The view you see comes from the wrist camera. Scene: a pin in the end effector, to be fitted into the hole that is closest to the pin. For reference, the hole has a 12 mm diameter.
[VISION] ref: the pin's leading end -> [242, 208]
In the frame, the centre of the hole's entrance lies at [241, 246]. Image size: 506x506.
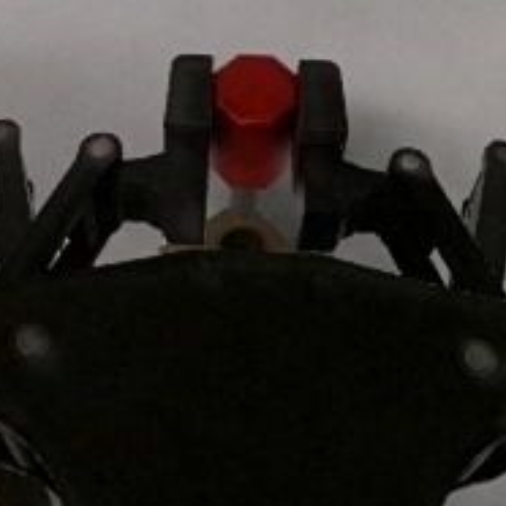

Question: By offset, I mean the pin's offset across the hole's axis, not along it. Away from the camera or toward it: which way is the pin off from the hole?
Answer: toward
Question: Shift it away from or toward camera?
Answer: Away
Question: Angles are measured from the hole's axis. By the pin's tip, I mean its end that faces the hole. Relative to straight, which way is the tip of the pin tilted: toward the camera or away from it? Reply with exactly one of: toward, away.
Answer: away
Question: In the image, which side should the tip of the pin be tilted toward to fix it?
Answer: Right
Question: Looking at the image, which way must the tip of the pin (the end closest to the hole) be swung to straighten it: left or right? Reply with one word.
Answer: right
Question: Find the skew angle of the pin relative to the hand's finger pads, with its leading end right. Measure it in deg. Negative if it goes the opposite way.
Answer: 0
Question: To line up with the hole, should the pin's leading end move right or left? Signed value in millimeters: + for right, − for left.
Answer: -1
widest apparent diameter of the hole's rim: 45 px
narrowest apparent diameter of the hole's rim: 36 px
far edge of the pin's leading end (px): [242, 195]
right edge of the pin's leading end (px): [256, 208]
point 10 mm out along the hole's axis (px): [240, 223]
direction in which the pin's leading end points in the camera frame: [0.00, 0.49, 0.87]
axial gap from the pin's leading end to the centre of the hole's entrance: 22 mm
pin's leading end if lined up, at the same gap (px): [239, 192]
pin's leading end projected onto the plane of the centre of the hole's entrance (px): [245, 261]
